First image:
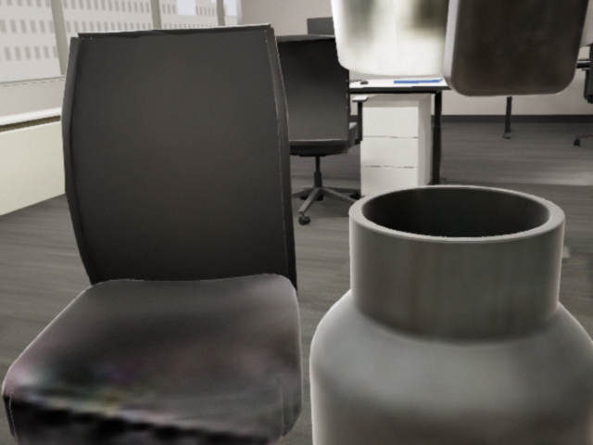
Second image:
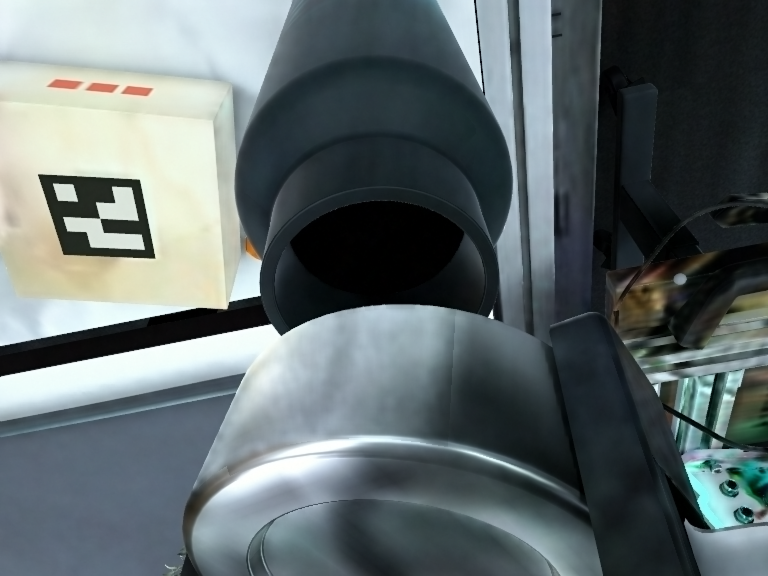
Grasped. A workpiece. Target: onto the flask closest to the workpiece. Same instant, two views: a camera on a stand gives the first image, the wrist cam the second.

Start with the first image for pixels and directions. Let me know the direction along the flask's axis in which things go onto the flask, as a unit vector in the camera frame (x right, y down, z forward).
[0.04, 0.96, 0.28]
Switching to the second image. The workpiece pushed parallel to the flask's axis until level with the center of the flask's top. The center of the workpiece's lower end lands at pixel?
[401, 293]
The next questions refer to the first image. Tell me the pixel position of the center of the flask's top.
[452, 208]
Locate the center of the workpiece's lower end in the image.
[464, 44]
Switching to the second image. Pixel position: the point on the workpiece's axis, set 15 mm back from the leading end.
[407, 538]
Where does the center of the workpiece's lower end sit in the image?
[417, 446]
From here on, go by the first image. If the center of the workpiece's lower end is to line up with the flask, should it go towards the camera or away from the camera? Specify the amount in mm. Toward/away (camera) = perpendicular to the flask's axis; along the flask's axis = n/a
Towards, 4.0 mm
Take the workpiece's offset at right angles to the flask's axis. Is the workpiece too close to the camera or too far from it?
Too far
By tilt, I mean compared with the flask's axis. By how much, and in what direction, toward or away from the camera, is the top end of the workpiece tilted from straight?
10° toward the camera
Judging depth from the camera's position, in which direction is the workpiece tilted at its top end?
Toward the camera's position
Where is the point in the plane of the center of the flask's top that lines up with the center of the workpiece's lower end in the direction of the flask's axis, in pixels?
[459, 204]
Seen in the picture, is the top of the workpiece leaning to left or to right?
left
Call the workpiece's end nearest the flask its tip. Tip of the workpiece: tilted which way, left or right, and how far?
4° to the right
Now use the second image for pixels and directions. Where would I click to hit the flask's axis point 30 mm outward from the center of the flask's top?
[387, 410]
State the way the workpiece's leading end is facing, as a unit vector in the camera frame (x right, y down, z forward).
[0.14, -0.60, 0.79]
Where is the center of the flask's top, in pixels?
[380, 293]
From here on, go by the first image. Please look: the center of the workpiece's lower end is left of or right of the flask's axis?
Right
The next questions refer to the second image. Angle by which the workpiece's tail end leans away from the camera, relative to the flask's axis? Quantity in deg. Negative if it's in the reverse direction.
-2
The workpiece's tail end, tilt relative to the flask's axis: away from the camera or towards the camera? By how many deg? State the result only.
Towards, 2 degrees
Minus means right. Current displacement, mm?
-4.2 mm
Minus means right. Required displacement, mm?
4.2 mm
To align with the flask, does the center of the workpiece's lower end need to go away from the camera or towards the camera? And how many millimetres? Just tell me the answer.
Towards, 0.5 mm
